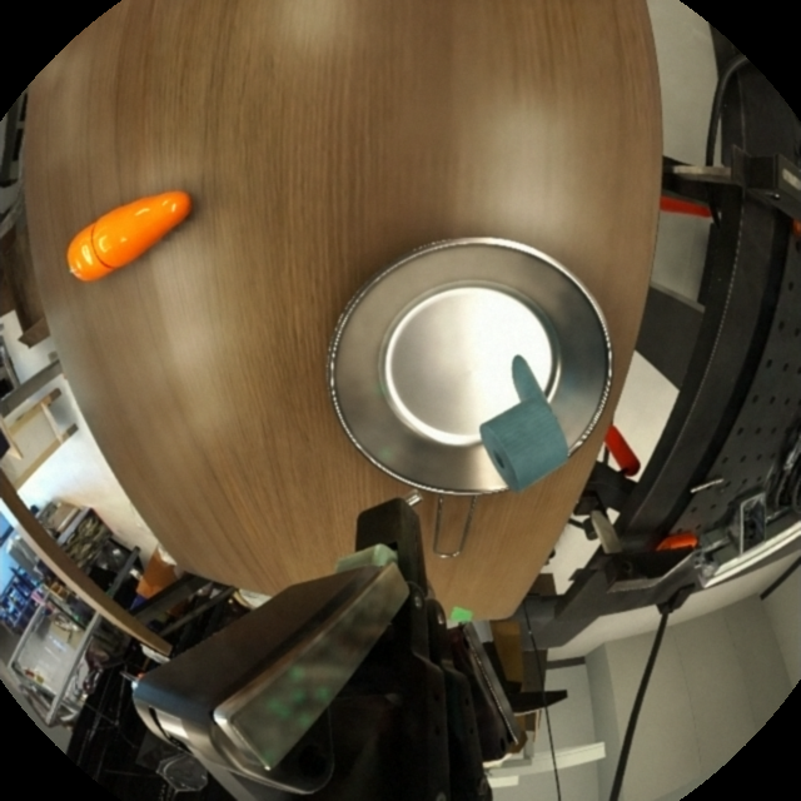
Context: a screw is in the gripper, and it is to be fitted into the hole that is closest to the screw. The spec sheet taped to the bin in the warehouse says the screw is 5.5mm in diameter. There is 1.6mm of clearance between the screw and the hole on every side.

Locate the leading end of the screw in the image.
[418, 494]

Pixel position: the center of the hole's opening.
[498, 459]

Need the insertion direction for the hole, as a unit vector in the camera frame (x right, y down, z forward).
[0.89, -0.46, 0.04]

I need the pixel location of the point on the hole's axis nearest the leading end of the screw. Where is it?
[422, 500]

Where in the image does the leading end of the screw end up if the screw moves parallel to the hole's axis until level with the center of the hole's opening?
[496, 452]

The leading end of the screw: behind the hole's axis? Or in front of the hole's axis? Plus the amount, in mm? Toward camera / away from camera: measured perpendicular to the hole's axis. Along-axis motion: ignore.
Unclear from this view: probably between 5 mm in front and 6 mm behind. A closer look or another angle would help.

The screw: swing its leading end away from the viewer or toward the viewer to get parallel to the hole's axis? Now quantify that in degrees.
away, 8 degrees
